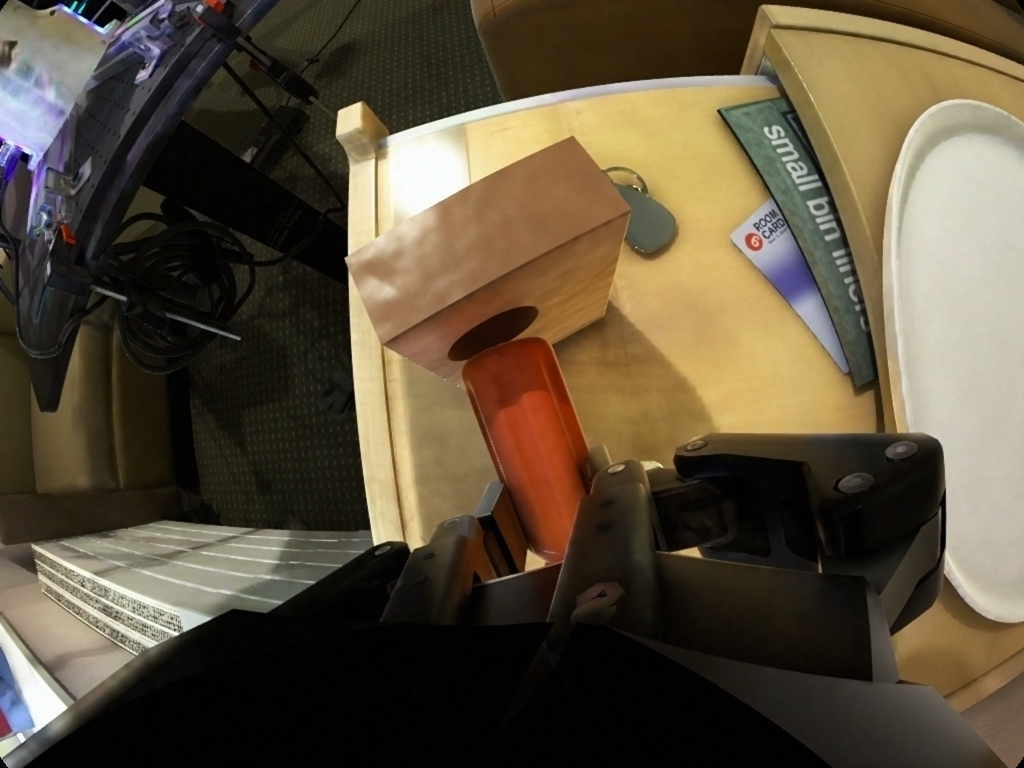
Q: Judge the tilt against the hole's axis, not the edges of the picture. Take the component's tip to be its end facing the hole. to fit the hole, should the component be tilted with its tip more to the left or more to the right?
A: left
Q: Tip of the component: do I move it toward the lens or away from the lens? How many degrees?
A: Away from the lens, 6°
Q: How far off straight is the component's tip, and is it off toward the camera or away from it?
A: 6°, toward the camera
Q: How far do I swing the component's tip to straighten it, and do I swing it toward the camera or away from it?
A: 6°, away from the camera
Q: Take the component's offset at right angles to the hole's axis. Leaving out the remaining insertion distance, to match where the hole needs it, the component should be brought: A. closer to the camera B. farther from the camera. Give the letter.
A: A
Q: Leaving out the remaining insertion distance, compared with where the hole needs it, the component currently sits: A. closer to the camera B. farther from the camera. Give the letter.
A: B
